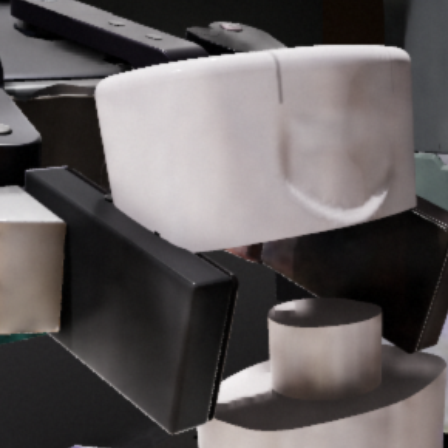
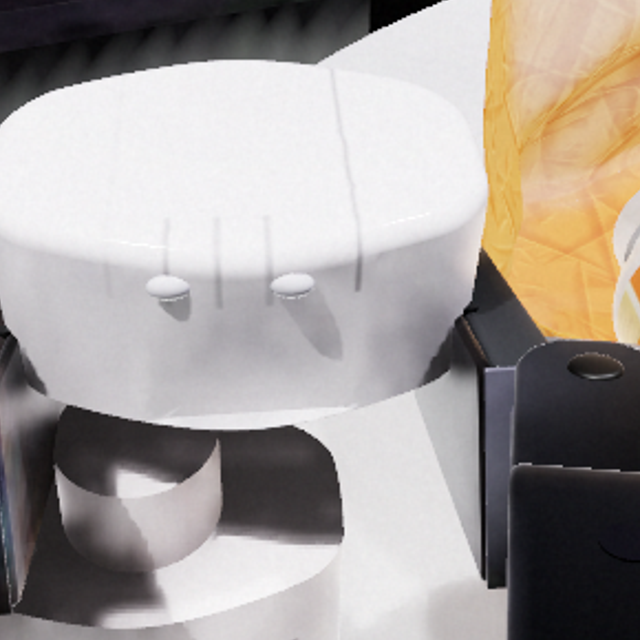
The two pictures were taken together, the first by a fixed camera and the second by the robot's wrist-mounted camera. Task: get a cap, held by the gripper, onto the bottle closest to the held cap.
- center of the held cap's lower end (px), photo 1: (275, 227)
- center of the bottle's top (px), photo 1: (324, 310)
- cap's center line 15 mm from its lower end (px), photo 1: (264, 113)
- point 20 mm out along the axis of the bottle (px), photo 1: (321, 178)
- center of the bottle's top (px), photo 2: (135, 430)
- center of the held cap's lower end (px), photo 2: (239, 309)
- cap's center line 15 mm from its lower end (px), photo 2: (236, 196)
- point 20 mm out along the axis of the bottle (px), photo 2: (120, 285)
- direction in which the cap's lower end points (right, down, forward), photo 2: [0.00, 0.81, 0.58]
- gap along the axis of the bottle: 14.7 mm
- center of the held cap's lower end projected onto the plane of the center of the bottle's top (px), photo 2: (242, 413)
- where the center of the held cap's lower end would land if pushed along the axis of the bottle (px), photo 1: (280, 328)
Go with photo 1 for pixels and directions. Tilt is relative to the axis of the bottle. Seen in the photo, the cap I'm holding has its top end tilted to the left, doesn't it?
Yes
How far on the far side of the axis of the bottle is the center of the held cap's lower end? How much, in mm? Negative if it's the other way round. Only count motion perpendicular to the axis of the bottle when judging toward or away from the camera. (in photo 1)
-9.6
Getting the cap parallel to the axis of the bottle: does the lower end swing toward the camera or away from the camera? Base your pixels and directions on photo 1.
away
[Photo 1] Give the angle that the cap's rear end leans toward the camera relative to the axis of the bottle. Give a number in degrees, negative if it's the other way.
-3
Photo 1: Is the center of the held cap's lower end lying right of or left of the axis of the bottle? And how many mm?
left, 6.9 mm
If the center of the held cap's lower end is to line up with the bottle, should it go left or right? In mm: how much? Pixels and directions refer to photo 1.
right, 6.9 mm
